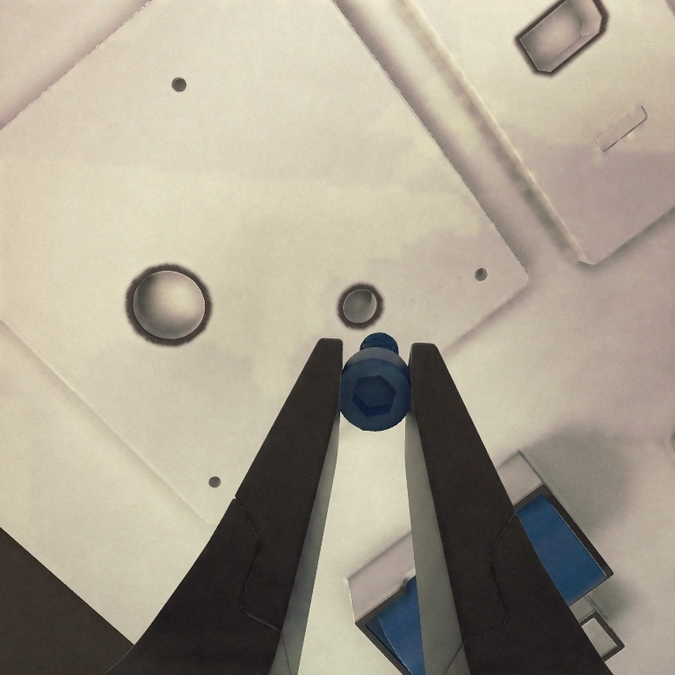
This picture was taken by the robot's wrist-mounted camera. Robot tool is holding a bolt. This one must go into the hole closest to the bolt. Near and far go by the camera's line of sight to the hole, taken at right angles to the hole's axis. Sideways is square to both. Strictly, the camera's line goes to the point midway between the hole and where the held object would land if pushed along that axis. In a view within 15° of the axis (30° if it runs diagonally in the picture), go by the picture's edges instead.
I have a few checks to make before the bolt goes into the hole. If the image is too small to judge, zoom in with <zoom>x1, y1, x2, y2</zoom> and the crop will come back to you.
<zoom>290, 230, 480, 420</zoom>
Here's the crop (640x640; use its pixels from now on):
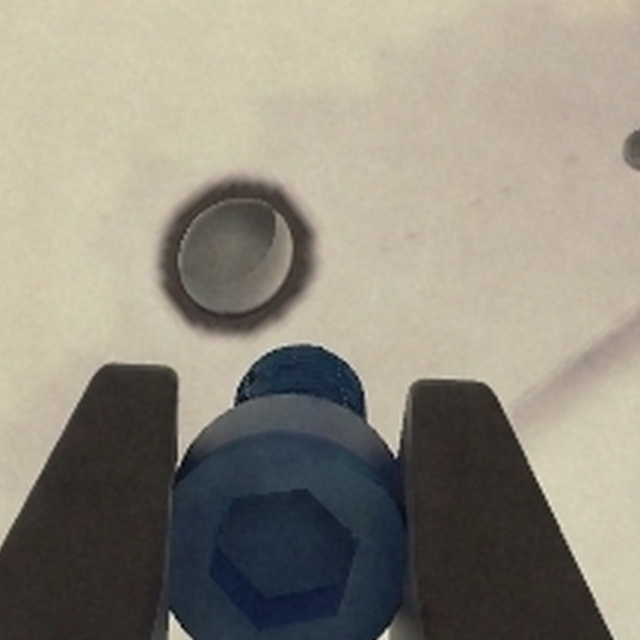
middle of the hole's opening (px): (237, 258)
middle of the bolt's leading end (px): (300, 406)
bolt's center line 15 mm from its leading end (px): (293, 479)
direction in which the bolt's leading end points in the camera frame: [0.08, -0.24, 0.97]
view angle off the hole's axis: 16°
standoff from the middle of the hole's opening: 43.9 mm
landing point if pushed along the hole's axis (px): (209, 237)
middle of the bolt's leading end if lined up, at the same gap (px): (336, 433)
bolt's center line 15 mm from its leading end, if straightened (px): (345, 489)
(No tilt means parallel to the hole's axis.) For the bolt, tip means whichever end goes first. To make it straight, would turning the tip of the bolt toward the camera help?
Yes
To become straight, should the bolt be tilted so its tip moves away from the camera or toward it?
It should be tilted so its tip moves toward the camera.
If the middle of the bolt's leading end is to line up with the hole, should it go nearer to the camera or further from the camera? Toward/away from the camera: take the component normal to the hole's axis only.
further
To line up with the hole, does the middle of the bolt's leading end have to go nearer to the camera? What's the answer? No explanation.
no
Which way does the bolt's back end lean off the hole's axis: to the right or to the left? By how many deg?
8° left
